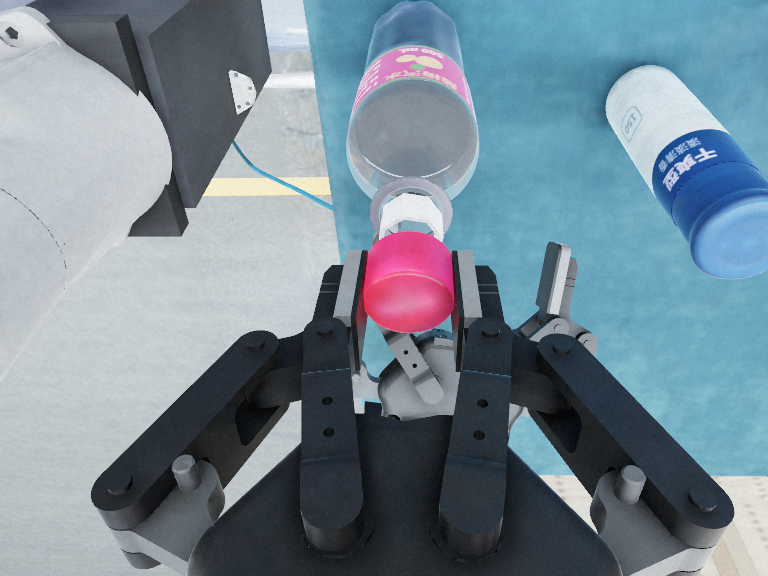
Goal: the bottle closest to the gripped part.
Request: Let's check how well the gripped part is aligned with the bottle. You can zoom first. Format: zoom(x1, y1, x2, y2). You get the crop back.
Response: zoom(330, 170, 490, 330)
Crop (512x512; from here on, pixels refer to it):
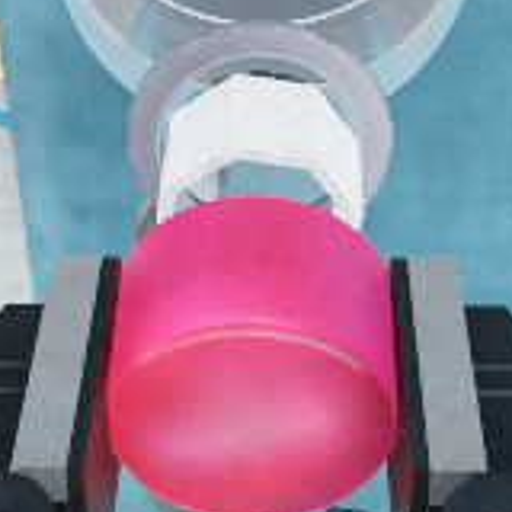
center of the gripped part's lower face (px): [255, 304]
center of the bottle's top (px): [256, 235]
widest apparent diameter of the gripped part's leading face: 277 px
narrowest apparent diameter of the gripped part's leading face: 205 px
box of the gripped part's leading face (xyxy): [116, 196, 393, 401]
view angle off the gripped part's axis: 42.3 degrees
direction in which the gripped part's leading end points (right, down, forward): [0.06, -0.70, 0.71]
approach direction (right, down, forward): [0.05, -0.64, 0.77]
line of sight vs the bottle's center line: 35.4 degrees
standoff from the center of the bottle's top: 15.9 mm
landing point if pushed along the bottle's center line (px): [256, 219]

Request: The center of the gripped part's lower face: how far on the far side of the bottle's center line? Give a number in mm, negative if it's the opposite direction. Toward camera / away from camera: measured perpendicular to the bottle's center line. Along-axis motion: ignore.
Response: -2.3

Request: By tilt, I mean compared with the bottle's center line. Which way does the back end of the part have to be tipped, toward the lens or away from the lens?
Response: Toward the lens

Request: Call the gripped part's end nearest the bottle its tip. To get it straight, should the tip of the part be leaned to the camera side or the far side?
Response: Lean it 4.8° to the far side.
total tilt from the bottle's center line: 4.8 degrees
